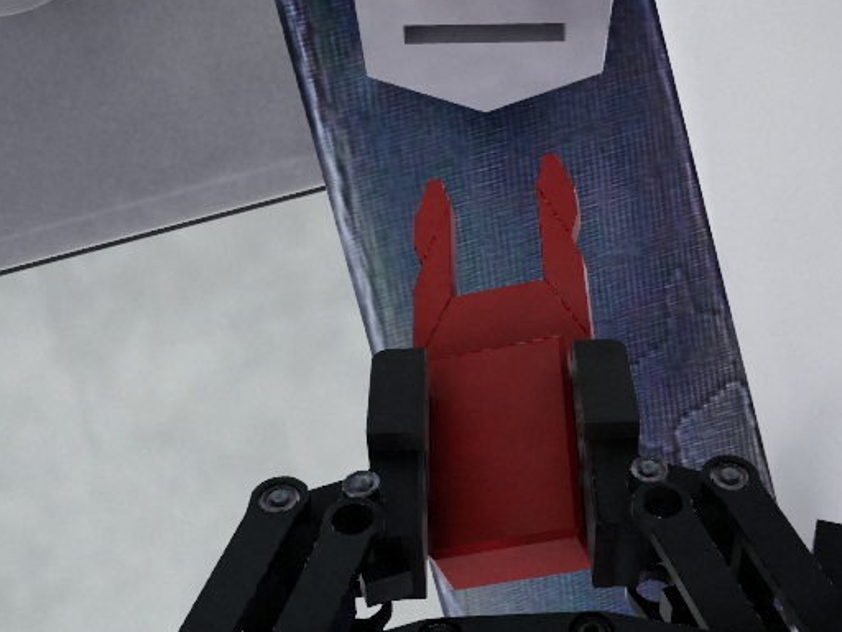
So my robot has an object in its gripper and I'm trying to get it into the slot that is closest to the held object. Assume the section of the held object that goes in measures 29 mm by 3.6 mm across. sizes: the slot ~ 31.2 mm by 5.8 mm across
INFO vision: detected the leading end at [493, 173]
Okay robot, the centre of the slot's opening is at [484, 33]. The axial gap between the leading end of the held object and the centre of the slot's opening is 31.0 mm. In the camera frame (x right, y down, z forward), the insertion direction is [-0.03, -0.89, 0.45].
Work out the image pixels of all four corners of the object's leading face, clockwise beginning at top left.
[425, 180], [557, 151], [561, 165], [431, 193]
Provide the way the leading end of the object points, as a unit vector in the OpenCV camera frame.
[-0.05, -0.76, 0.65]
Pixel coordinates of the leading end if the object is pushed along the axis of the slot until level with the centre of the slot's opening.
[489, 34]
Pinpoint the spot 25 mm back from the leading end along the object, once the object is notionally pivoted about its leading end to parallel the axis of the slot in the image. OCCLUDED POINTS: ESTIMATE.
[497, 299]
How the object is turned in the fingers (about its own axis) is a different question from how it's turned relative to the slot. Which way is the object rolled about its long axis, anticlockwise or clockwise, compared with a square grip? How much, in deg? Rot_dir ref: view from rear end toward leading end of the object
Anticlockwise, 14.5°
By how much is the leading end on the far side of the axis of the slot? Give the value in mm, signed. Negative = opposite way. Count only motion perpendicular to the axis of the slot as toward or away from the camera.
0.2
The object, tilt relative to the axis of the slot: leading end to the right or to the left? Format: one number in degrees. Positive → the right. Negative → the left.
-0.9
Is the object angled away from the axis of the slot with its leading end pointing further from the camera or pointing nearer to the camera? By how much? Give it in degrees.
Further, 14.1°
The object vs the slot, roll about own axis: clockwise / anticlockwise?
Anticlockwise
